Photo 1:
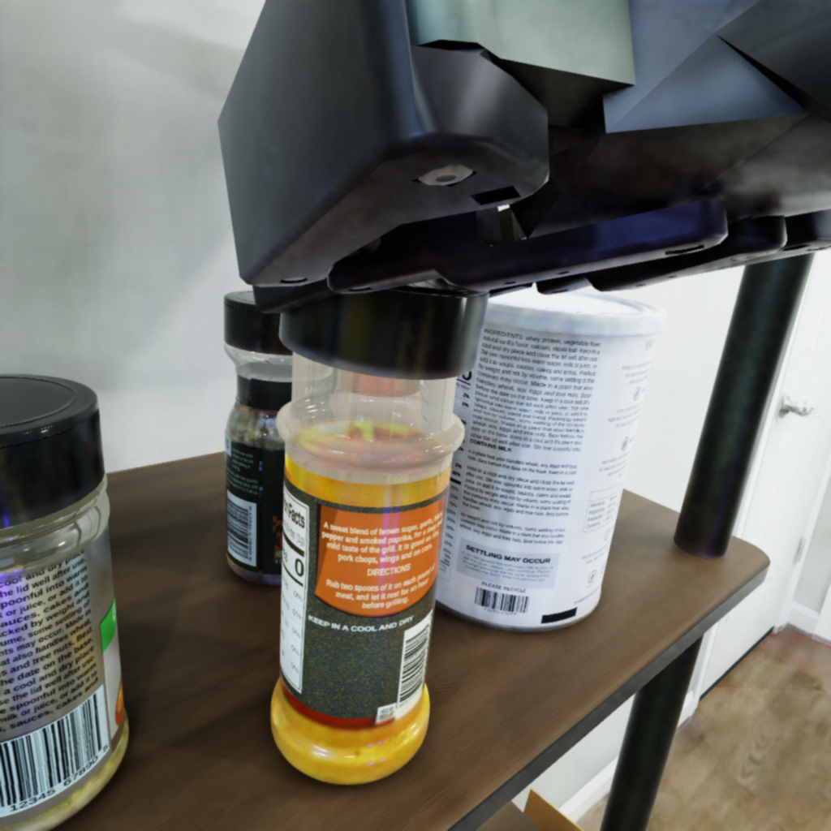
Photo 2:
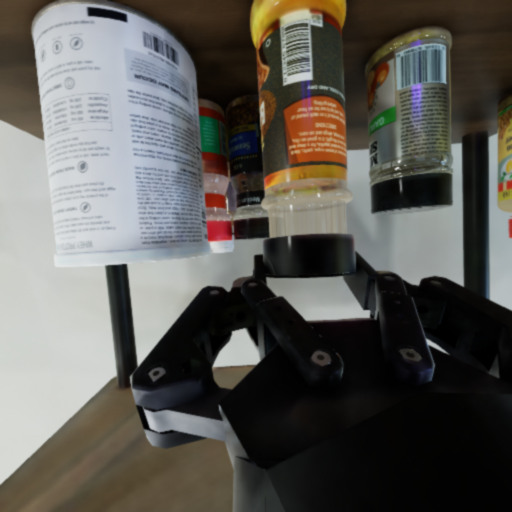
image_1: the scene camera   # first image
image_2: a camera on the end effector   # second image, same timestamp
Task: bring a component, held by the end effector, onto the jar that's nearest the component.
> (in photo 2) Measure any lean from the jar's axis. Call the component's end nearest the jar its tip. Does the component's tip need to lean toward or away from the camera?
It needs to lean toward the camera.
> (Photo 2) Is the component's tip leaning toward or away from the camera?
It's leaning away from the camera.
